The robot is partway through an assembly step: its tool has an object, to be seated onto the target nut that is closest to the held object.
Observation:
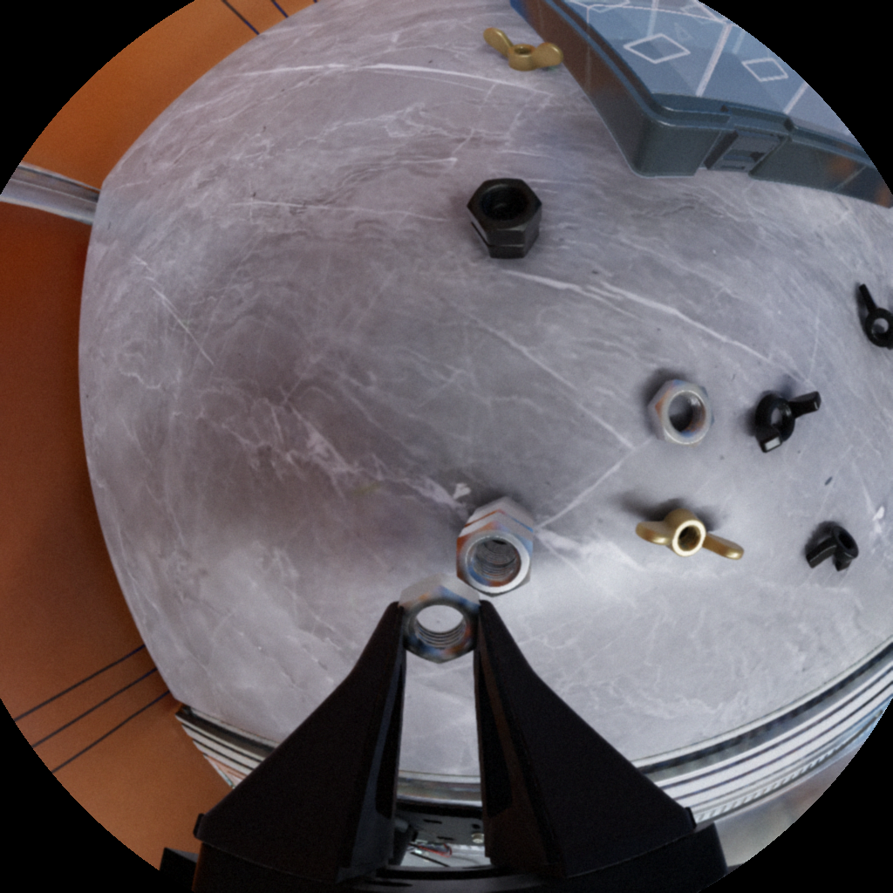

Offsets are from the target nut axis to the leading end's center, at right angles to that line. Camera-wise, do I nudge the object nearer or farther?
nearer
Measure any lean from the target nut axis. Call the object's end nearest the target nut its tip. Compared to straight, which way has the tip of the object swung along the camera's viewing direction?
Away from the camera
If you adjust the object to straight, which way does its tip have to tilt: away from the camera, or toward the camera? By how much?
Toward the camera, 9.4 degrees
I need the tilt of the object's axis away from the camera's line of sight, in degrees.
27.6°
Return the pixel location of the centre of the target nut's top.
(492, 563)
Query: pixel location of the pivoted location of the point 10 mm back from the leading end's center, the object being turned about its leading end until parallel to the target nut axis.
(430, 627)
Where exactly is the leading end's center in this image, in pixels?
(439, 609)
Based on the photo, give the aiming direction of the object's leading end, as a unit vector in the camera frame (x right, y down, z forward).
[-0.03, -0.02, 1.00]
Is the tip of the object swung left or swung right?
It's swung left.
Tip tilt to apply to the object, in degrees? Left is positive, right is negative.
-13.2°
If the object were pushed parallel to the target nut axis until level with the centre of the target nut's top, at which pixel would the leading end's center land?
(446, 596)
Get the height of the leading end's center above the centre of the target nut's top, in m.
0.0088 m
